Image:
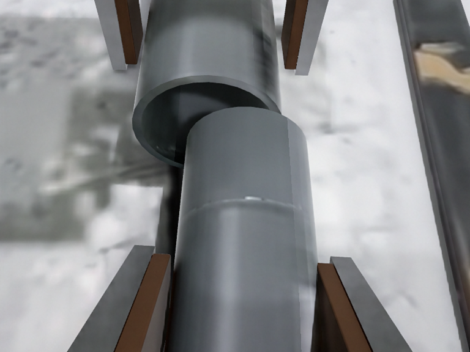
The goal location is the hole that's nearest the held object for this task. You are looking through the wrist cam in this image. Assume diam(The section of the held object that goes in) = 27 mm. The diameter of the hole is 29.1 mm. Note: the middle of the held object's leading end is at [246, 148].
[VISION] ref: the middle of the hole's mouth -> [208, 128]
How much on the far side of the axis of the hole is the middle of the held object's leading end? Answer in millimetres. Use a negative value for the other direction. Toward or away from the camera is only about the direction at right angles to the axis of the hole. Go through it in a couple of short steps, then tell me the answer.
Leading end at [246, 148], hole at [208, 128]
Gap along the axis ≈ 2.7 mm
Pushed straight in, it lands at [246, 139]
Its miss has a component of 10.0 px farther from the camera
Scale that way ≈ 2.79 px/mm
Offset = 10.0 / 2.79 = 3.6 mm
=> 3.6
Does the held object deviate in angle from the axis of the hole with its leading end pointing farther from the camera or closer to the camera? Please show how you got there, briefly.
If it were straight, the held object would be seen about 54° from end-on
It's seen about 51° from end-on
Its rear end leans 54 - 51 = 3° closer to the camera, so its leading end points farther from the camera
=> Farther
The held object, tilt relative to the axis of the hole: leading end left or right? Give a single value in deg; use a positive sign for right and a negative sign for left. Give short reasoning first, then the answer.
Leading end at [246, 148]
30 mm back along its center line: [241, 275]
If it were straight, that would be at [250, 277]
The difference has a component of 8.6 px left
At about 5.37 px/mm, that's 8.6 / 5.37 = 1.6 mm
Its rear end leans asin(1.6 / 30) = 3° that way, so its leading end points right
=> 3
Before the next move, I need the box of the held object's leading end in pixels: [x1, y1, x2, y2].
[186, 106, 307, 182]
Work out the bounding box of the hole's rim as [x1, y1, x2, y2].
[141, 80, 274, 165]
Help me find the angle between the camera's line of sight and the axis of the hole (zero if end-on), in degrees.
51 degrees
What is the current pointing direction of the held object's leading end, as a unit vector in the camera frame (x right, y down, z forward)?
[0.05, -0.82, 0.58]
